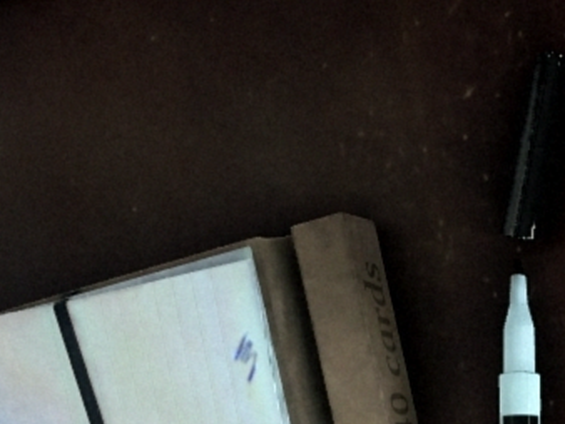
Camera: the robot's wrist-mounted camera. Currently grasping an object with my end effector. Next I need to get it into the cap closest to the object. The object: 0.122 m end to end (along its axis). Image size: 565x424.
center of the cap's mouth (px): (519, 238)
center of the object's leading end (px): (518, 258)
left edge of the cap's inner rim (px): (503, 235)
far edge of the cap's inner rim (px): (519, 239)
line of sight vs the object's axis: 70 degrees
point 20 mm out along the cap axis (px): (507, 311)
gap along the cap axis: 0.52 cm
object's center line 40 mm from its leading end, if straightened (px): (493, 394)
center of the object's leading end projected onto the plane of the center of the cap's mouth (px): (521, 239)

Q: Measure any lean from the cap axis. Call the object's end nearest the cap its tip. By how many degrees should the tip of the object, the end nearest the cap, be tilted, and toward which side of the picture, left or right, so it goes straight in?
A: 10° to the right

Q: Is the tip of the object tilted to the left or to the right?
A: The tip is tilted to the left.

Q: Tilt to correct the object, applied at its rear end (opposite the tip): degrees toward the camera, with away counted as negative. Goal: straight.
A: -20°

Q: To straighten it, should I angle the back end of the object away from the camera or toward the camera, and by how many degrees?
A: Away from the camera, 20 degrees
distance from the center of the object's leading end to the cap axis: 0.55 cm
